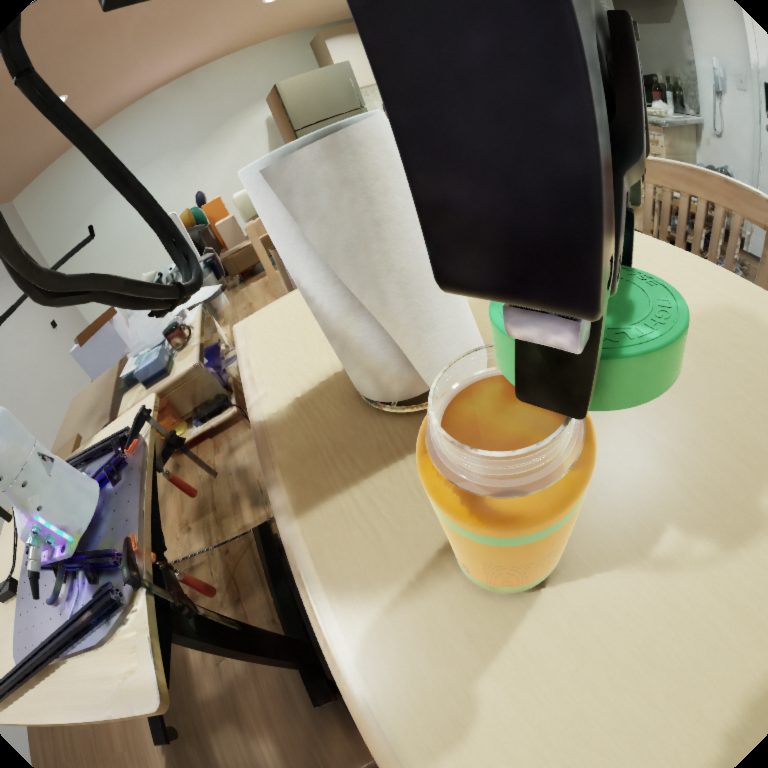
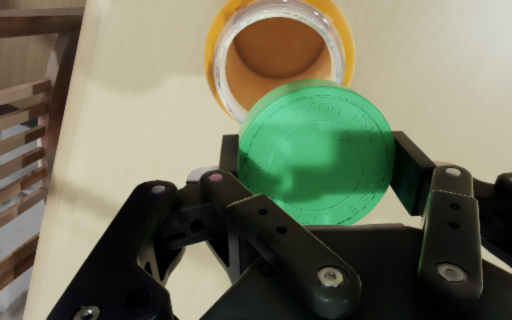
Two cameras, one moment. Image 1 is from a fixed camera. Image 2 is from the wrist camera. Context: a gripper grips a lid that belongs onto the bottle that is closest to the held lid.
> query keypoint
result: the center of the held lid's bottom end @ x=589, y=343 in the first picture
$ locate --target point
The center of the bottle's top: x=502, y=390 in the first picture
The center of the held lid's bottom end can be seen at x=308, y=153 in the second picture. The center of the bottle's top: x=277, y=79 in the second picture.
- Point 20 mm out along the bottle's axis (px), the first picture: x=498, y=353
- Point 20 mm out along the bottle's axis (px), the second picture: x=277, y=90
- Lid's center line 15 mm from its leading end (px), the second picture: x=315, y=165
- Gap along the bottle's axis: 21.0 mm
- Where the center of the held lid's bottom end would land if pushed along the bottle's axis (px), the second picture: x=305, y=136
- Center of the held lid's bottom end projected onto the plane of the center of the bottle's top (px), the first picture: x=584, y=384
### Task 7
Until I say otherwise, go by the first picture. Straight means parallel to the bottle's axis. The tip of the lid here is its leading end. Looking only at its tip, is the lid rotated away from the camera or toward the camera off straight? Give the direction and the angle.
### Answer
Toward the camera, 8°
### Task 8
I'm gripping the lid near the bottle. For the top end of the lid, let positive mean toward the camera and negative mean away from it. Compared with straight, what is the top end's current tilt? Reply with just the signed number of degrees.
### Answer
-8
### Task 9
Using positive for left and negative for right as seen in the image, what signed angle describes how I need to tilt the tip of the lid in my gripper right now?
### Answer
2°
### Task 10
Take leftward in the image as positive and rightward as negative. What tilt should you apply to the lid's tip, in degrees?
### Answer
2°
